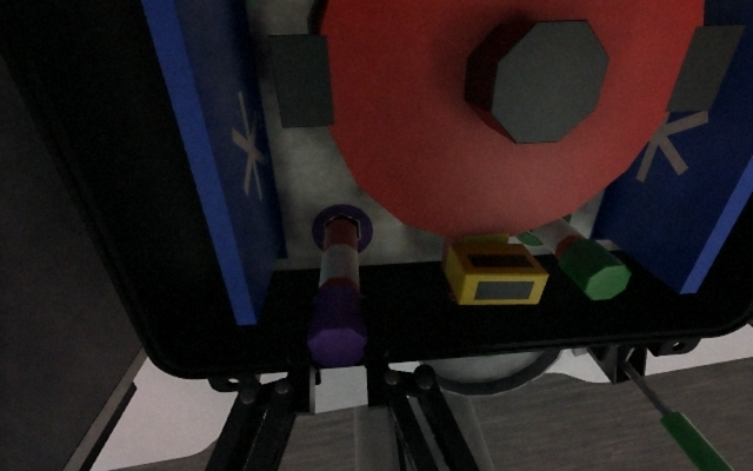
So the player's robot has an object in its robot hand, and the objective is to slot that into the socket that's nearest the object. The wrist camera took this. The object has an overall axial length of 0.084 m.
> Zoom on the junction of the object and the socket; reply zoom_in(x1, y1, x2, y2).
zoom_in(270, 180, 390, 300)
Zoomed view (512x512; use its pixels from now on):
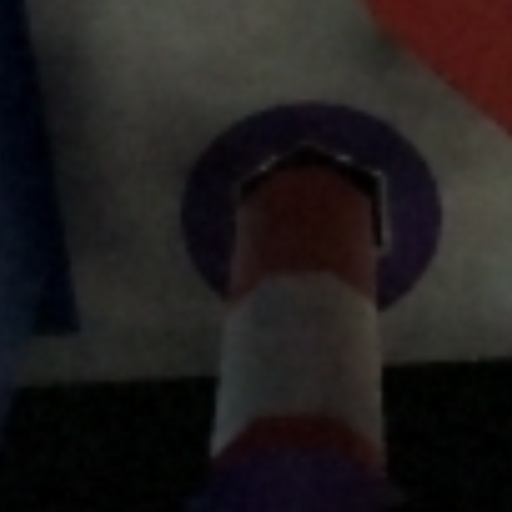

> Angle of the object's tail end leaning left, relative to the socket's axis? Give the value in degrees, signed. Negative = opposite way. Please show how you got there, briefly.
Leading end at [308, 191]
50 mm back along its center line: [300, 442]
If it were straight, that would be at [305, 440]
The difference has a component of 5.0 px left
At about 10.64 px/mm, that's 5.0 / 10.64 = 0.5 mm
Its tail end leans asin(0.5 / 50) = 1° that way, so its leading end points right
Answer: 1

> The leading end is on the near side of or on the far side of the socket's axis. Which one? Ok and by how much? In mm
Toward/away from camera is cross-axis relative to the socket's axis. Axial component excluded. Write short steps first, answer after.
Leading end at [308, 191], socket at [312, 221]
Gap along the axis ≈ 2.9 mm
Pushed straight in, it lands at [308, 180]
Its miss has a component of 40.2 px to the near side
Scale that way ≈ 6.98 px/mm
Offset = 40.2 / 6.98 = 5.8 mm
Answer: near side, 5.8 mm

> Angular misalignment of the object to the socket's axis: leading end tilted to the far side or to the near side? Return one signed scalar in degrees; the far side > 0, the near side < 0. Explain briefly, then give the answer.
If it were straight, the object would be seen about 28° from end-on
It's seen about 28° from end-on
Its tail end leans 28 - 28 = 0°
Answer: 0
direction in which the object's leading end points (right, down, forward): [-0.07, -0.50, 0.86]
